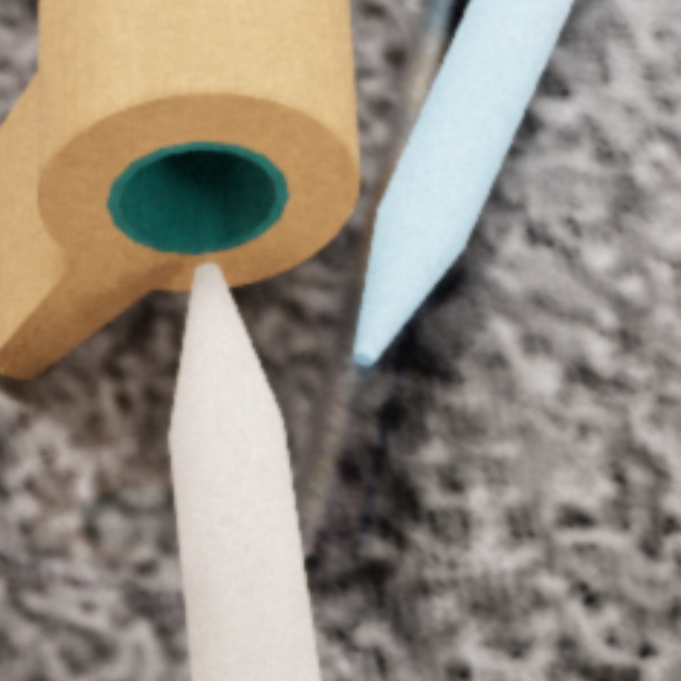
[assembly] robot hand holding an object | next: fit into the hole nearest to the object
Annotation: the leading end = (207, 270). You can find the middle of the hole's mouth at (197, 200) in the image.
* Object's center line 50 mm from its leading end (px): (253, 655)
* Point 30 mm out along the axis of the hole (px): (203, 432)
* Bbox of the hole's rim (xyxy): [118, 149, 277, 248]
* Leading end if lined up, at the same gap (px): (198, 228)
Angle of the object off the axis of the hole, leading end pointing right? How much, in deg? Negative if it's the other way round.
-4
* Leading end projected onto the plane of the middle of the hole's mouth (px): (206, 244)
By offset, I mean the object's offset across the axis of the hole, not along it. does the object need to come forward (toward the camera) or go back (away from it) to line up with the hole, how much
forward, 8.4 mm
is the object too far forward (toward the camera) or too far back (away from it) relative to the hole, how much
too far back, 8.4 mm
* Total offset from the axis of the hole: 8.4 mm
